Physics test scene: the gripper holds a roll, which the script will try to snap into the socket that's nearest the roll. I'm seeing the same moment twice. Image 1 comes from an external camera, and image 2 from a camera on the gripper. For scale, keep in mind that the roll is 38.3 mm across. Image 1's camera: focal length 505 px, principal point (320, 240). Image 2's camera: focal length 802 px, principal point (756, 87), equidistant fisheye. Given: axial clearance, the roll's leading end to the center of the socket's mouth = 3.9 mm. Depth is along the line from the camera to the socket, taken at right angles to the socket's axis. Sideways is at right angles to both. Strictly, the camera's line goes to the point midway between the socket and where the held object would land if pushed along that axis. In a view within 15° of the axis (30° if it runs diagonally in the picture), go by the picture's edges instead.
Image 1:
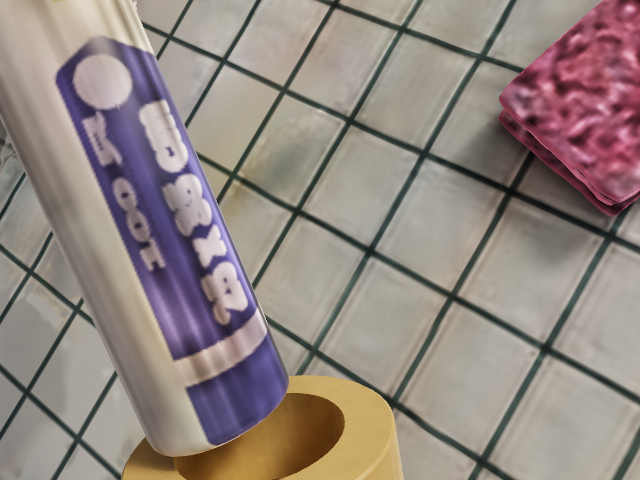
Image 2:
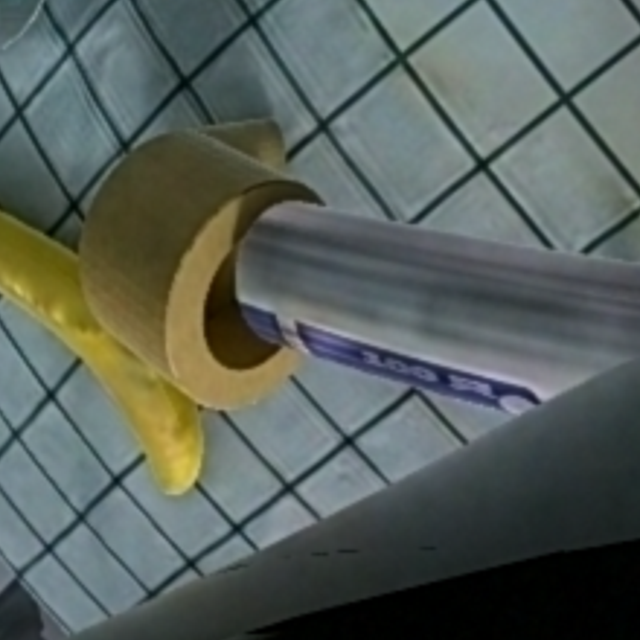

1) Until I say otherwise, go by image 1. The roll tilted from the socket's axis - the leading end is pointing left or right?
Right
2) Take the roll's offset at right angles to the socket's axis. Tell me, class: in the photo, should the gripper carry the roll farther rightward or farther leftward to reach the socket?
It should carry it farther rightward.
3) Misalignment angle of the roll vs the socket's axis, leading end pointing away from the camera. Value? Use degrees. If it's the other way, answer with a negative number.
-4
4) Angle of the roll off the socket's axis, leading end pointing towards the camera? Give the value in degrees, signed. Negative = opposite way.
4
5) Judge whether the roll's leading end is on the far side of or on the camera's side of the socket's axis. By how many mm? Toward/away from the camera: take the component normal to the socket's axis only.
7 mm to the far side
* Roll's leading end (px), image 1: (225, 415)
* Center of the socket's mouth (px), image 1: (260, 433)
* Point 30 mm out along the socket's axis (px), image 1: (238, 320)
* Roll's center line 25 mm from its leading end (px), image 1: (188, 329)
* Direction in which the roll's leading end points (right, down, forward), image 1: [0.36, 0.92, 0.12]
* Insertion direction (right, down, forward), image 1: [0.16, 0.98, 0.15]
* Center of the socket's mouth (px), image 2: (260, 299)
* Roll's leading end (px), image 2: (280, 270)
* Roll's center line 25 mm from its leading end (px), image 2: (348, 289)
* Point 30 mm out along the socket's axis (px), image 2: (340, 346)
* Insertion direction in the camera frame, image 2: [-0.94, -0.27, 0.19]
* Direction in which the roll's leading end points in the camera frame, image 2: [-0.98, -0.07, 0.21]
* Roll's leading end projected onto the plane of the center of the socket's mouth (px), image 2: (271, 264)
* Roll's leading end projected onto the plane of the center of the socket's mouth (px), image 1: (228, 429)
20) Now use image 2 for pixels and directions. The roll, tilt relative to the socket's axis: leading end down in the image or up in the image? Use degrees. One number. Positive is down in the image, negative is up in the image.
10
